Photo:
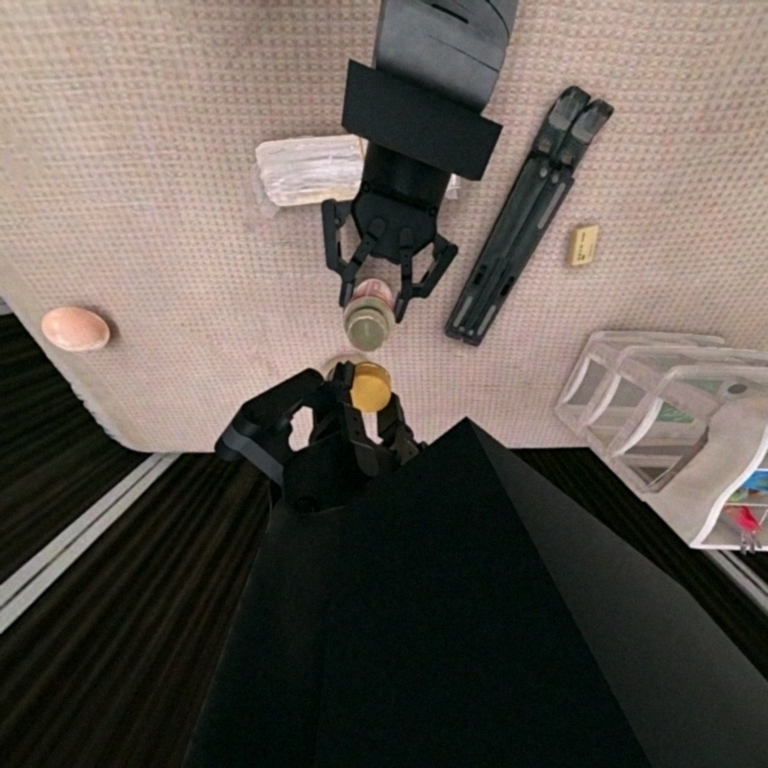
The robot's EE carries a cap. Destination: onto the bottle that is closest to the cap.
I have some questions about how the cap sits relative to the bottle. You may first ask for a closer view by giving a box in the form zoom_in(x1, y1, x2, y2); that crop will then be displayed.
zoom_in(260, 270, 430, 440)
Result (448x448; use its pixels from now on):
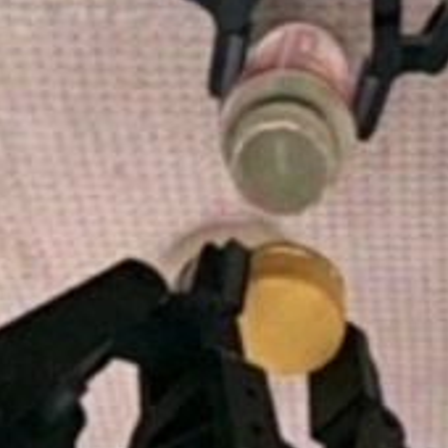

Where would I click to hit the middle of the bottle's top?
(280, 173)

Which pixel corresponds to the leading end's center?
(284, 295)

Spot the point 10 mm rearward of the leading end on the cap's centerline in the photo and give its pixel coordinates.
(281, 314)

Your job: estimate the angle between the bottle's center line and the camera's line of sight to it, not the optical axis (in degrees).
20°

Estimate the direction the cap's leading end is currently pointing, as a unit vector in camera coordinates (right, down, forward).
[0.03, -0.59, 0.80]

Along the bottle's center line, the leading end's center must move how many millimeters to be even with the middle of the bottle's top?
Unclear from this far: probably 22 to 45 mm. A closer look would help.

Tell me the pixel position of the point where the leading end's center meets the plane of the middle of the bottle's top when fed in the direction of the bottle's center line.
(289, 255)

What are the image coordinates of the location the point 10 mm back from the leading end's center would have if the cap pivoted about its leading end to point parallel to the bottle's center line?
(282, 311)

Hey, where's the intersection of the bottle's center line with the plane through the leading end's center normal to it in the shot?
(274, 205)

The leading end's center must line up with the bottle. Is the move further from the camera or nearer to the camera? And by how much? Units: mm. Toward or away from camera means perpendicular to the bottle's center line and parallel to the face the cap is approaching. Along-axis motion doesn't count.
nearer, 30 mm

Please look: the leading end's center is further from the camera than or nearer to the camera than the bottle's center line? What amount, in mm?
further, 30 mm

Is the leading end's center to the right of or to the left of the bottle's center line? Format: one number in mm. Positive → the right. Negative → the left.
7

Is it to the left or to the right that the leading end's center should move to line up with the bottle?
left

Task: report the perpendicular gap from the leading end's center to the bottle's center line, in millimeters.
31 mm
